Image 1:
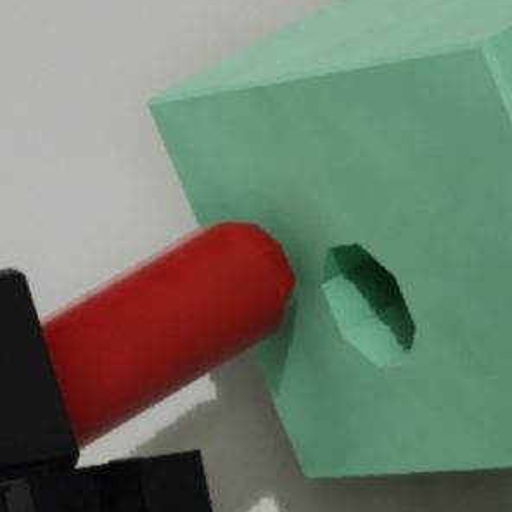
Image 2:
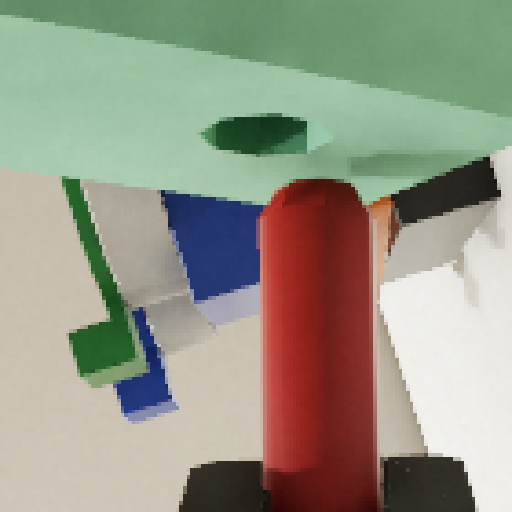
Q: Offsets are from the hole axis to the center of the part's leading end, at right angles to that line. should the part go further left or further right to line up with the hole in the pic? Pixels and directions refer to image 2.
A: further left

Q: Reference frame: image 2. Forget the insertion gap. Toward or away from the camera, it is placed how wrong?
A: Too far away from the camera

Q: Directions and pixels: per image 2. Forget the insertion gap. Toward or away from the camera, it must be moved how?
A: Toward the camera
